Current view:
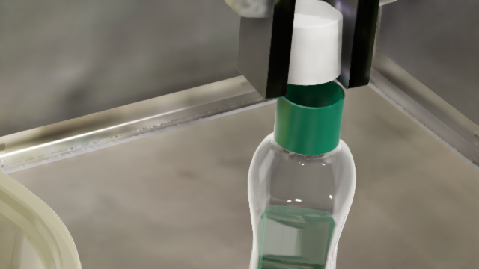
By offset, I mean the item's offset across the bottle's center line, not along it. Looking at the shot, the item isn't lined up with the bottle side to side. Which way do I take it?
Right
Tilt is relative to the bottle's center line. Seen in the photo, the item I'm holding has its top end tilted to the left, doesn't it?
Yes
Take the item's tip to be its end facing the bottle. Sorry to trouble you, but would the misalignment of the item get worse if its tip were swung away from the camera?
No
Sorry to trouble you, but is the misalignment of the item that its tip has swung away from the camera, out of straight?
No
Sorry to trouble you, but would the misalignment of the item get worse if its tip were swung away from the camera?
No
